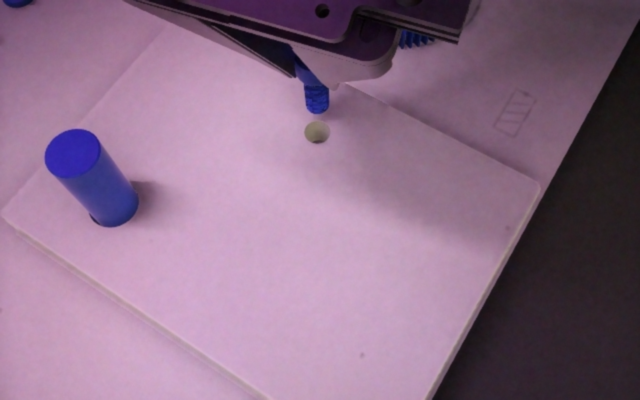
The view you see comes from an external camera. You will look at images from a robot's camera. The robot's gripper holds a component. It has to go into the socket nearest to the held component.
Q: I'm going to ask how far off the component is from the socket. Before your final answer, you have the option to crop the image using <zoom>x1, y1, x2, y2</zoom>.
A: <zoom>230, 40, 350, 160</zoom>
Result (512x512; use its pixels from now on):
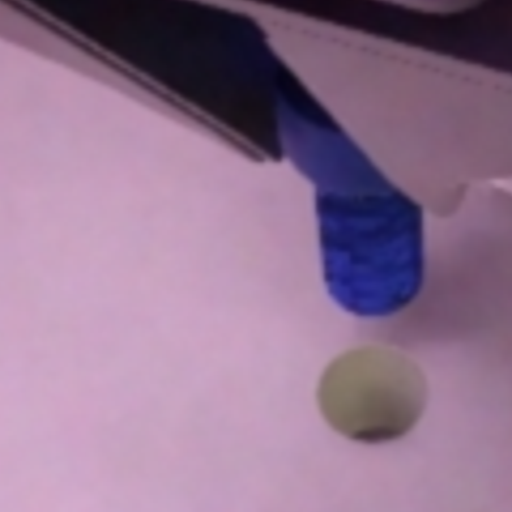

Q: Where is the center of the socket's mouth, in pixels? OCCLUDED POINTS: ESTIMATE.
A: (373, 392)

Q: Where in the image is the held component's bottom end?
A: (373, 273)

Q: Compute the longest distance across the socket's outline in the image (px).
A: 110 px

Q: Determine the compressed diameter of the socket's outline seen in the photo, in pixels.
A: 95 px

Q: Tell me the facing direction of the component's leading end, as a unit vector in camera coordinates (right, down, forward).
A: [0.03, 0.40, 0.91]

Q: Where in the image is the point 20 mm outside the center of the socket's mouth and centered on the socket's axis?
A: (364, 258)

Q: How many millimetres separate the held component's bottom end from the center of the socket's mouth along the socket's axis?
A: 3.7 mm

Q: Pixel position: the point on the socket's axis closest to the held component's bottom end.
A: (371, 368)

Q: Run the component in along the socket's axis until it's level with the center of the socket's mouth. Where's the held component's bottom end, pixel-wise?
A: (375, 297)

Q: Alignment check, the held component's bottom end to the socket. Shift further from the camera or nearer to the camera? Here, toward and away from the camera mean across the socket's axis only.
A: nearer

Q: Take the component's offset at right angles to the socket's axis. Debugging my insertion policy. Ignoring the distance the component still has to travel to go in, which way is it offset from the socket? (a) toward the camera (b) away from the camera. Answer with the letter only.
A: b

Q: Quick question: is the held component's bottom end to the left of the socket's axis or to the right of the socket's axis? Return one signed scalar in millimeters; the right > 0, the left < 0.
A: 0.7

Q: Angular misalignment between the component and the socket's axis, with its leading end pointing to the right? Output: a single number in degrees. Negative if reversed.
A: 0
